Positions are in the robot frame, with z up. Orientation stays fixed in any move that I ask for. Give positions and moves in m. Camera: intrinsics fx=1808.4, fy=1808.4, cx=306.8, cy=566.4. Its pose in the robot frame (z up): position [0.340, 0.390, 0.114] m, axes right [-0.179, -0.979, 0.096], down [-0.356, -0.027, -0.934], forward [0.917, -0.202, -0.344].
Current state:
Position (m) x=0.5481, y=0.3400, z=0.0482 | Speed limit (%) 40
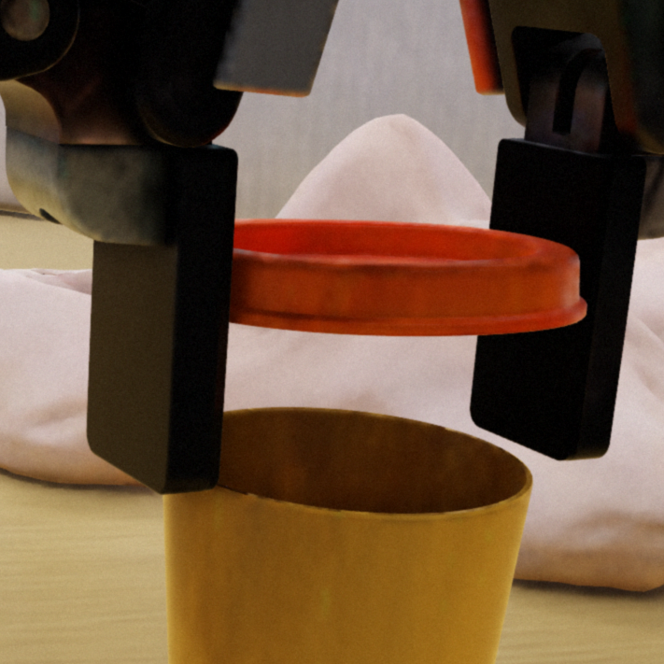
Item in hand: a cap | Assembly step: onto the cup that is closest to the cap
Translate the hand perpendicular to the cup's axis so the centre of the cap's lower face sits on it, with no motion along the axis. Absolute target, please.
x=0.5478, y=0.3399, z=0.0482
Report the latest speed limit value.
40%
